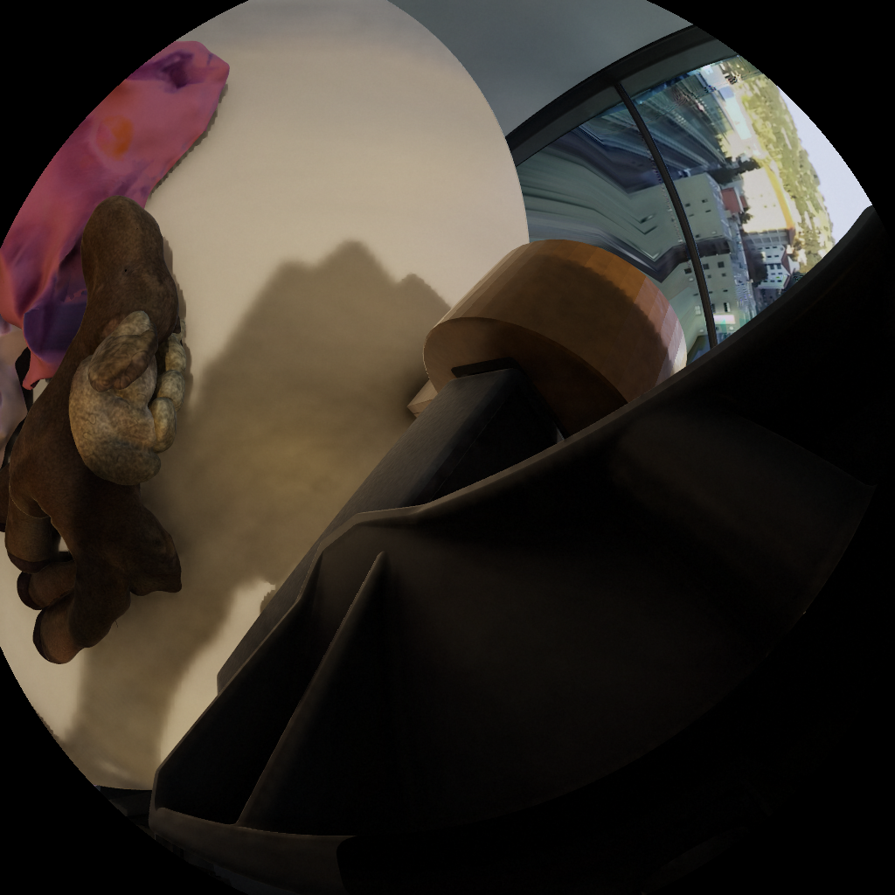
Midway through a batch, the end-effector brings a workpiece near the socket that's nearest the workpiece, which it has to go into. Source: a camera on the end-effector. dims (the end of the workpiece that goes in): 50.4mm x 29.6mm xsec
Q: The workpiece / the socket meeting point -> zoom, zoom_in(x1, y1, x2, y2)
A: zoom_in(400, 270, 670, 540)
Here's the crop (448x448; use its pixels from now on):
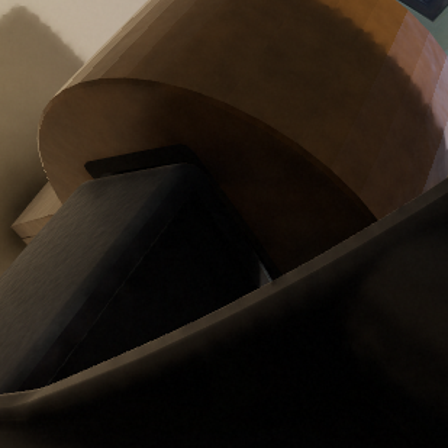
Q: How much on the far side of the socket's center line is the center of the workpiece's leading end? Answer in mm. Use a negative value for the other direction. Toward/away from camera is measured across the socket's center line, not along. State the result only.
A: -12
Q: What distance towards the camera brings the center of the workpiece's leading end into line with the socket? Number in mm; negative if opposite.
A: -12
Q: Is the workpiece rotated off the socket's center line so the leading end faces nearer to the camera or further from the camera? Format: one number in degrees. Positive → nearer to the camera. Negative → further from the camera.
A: -5
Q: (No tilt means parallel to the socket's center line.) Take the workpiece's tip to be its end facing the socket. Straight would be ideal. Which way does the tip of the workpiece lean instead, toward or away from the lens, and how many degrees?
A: Away from the lens, 5°
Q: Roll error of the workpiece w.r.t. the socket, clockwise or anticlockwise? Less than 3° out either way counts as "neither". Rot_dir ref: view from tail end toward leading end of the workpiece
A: neither
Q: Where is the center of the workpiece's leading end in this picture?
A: (206,257)
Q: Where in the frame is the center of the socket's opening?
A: (208,253)
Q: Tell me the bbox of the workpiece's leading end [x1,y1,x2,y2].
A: [94, 156, 311, 338]
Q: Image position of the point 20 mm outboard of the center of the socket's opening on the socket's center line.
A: (161,325)
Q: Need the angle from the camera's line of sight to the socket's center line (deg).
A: 64°
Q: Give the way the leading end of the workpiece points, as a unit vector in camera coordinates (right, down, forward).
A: [0.58, -0.74, 0.34]
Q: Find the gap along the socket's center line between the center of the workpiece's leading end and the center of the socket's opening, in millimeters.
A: 7 mm
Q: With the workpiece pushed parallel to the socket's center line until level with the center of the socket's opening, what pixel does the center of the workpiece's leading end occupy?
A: (222,232)
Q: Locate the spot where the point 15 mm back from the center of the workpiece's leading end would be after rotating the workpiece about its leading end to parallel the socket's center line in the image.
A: (166,318)
